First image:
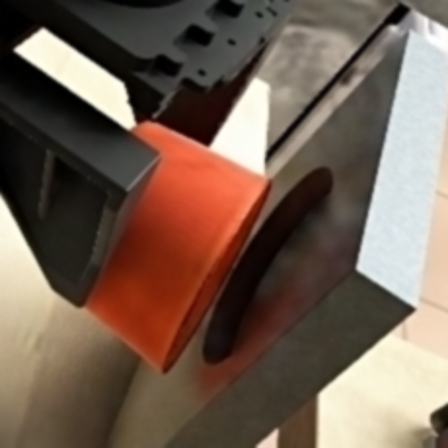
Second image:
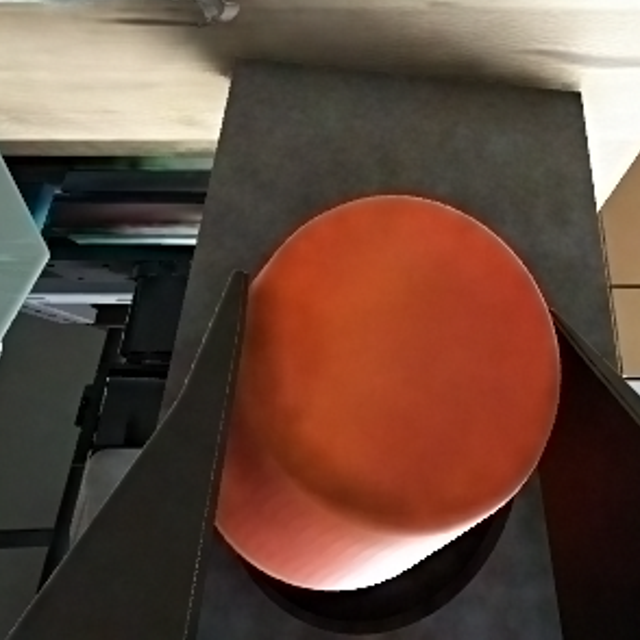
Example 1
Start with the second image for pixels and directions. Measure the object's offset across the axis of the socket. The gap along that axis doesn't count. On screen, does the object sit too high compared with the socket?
Yes

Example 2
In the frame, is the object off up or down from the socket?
up

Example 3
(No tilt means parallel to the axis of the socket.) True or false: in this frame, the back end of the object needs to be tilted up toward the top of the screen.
False

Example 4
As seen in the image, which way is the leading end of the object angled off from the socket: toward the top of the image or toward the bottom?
bottom

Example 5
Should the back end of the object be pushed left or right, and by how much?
Left, 9°

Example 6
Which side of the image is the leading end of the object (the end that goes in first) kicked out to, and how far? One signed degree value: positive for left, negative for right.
9°

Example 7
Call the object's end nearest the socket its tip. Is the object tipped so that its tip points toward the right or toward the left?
Its tip points toward the left.

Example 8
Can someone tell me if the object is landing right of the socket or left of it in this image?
It's landing left of it.
